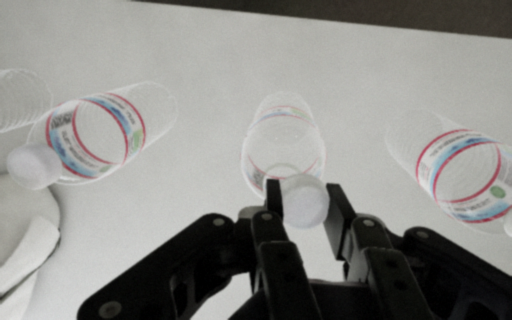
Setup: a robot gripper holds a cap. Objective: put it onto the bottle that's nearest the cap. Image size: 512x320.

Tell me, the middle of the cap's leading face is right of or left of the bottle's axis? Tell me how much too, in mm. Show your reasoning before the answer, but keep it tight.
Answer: Leading end at (300, 197), bottle at (282, 192)
Gap along the axis ≈ 11.2 mm
Pushed straight on, it lands at (299, 188)
Its miss has a component of 17.7 px right
Scale that way ≈ 1.75 px/mm
Offset = 17.7 / 1.75 = 10.1 mm
Answer: right, 10.1 mm

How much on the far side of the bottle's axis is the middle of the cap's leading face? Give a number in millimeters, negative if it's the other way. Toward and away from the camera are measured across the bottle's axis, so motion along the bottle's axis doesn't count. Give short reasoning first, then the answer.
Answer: Leading end at (300, 197), bottle at (282, 192)
Gap along the axis ≈ 11.2 mm
Pushed straight on, it lands at (299, 188)
Its miss has a component of 3.3 px toward the camera
Scale that way ≈ 1.57 px/mm
Offset = 3.3 / 1.57 = 2.1 mm
Answer: -2.1

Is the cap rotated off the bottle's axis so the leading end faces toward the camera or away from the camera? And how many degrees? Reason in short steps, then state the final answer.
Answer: Leading end at (300, 197)
10 mm back along its center line: (303, 206)
If it were straight, that would be at (301, 206)
The difference has a component of 0.2 px toward the camera
At about 1.74 px/mm, that's 0.2 / 1.74 = 0.1 mm
Its tail end leans asin(0.1 / 10) = 1° that way, so its leading end points away from the camera
Answer: away, 1 degree
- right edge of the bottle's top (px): (302, 191)
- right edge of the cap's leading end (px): (327, 195)
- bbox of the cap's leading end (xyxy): [274, 172, 327, 220]
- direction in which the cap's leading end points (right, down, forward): [0.03, -0.34, 0.94]
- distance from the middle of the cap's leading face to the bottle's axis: 10.3 mm
